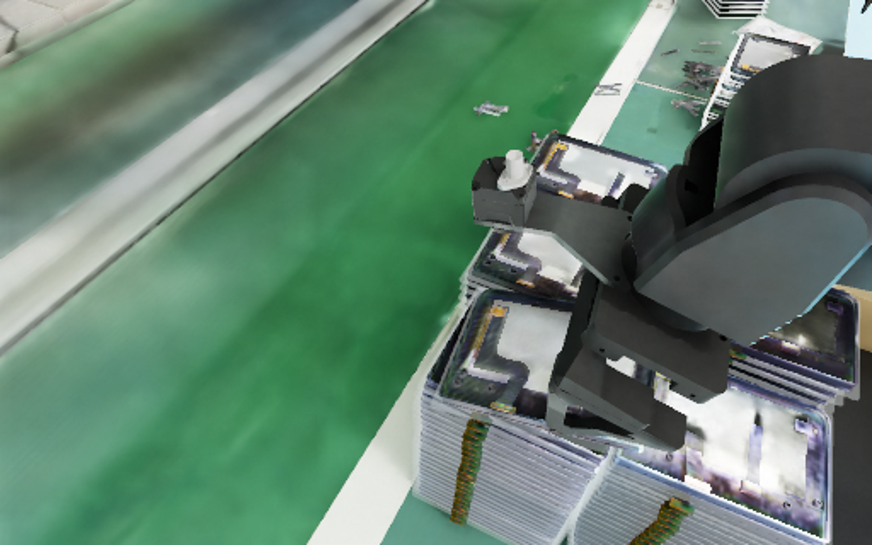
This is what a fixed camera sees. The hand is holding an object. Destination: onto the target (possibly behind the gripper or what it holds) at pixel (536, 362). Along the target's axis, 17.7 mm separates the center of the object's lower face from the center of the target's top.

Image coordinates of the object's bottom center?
(552, 363)
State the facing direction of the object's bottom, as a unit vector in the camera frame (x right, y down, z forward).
[0.16, 0.67, 0.72]
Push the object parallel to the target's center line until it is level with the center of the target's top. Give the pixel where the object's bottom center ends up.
(548, 378)
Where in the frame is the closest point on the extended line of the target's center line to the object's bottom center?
(540, 347)
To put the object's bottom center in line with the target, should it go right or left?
Left
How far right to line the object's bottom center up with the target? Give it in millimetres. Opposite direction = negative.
-10
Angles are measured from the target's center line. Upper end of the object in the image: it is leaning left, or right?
left
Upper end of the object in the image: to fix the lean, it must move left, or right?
right
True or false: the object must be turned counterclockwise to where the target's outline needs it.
False
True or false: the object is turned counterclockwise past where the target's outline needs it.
True
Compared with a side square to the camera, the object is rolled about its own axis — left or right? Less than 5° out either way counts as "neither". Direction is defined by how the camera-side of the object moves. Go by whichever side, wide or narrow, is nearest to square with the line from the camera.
Left
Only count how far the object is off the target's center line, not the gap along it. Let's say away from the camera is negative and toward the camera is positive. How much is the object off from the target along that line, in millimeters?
+10 mm
